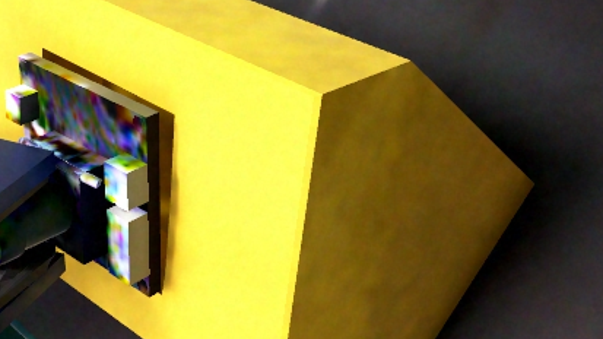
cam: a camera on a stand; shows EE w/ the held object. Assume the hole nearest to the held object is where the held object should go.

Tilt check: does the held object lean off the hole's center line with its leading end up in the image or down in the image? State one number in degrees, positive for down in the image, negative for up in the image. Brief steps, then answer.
Leading end at (94,169)
10 mm back along its center line: (53,186)
If it were straight, that would be at (53,184)
The difference has a component of 2.3 px down in the image
At about 5.32 px/mm, that's 2.3 / 5.32 = 0.4 mm
Its tail end leans asin(0.4 / 10) = 2° that way, so its leading end points up in the image
Final answer: -2
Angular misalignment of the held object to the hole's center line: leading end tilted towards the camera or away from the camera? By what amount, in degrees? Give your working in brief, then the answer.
If it were straight, the held object would be seen about 55° from end-on
It's seen about 57° from end-on
Its tail end leans 57 - 55 = 2° away from the camera, so its leading end points towards the camera
Final answer: 2° towards
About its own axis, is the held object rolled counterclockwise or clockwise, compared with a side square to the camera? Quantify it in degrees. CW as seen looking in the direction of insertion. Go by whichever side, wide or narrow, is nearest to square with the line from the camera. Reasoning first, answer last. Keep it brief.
Across its leading end, its midline runs from (90,80) to (98,250)
Square to the camera, that would run from (56,79) to (132,258)
So it's rolled about 35° clockwise
Final answer: 35° clockwise
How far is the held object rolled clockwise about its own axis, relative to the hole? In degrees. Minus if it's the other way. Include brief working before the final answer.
Across its leading end, its midline runs from (90,80) to (98,250)
Matched to the hole, that would run from (92,81) to (95,249)
So it's rolled about 2° counterclockwise
Final answer: -2
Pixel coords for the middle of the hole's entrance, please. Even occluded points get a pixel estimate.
(101,169)
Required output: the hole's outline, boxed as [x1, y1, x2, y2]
[41, 47, 176, 296]
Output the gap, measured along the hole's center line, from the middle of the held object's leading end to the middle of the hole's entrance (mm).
1.7
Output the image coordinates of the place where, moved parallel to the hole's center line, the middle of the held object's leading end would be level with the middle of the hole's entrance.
(101,166)
